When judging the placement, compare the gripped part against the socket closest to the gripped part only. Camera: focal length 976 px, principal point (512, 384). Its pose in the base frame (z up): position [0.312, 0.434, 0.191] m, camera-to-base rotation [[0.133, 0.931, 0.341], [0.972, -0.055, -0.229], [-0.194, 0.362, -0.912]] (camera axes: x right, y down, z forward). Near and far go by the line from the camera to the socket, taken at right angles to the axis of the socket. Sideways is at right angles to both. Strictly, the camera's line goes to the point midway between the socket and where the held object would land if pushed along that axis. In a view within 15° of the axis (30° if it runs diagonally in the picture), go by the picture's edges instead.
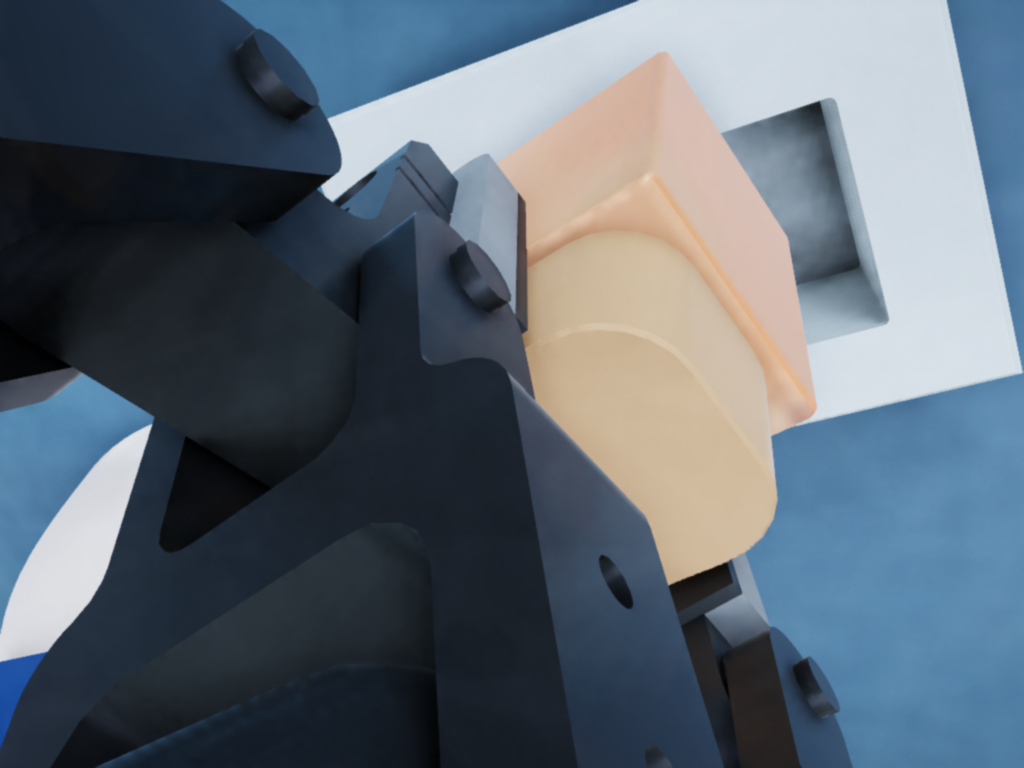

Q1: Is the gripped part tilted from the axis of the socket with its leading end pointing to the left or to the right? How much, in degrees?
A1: Left, 7°
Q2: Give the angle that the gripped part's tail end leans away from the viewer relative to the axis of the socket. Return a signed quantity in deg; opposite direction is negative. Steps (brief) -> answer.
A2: If it were straight, the gripped part would be seen about 18° from end-on
It's seen about 28° from end-on
Its tail end leans 28 - 18 = 10° away from the viewer, so its leading end points toward the viewer
Final answer: 10
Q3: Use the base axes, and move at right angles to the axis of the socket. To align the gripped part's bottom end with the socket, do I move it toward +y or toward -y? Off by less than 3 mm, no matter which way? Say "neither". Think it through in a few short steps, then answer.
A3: Move to the right ≈ 15.6 mm, along [0.50, 0.87, 0.00]
Move away from the viewer ≈ 0.0 mm, along [0.87, -0.50, 0.00]
y: 15.6 × 0.87 + 0.0 × -0.5 = 13.6 mm
Final answer: +y
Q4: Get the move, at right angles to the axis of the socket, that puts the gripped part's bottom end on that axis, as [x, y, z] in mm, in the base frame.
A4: [7.7, 13.5, 0.0]
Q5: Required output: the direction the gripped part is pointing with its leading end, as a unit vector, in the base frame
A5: [-0.22, -0.01, -0.98]
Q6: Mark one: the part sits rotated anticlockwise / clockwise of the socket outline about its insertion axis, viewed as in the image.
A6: anticlockwise
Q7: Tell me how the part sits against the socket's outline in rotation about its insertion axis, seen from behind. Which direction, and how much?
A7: Counterclockwise, 15 degrees
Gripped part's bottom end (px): (535, 268)
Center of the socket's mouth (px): (646, 277)
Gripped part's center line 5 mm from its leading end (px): (530, 285)
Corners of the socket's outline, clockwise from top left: (416, 233), (834, 95), (890, 323), (490, 426)
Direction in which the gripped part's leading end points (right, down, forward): [0.15, -0.56, 0.82]
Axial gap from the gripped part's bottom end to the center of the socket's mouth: 19.6 mm
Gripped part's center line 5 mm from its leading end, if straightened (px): (529, 277)
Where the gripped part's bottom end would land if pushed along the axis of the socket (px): (556, 236)
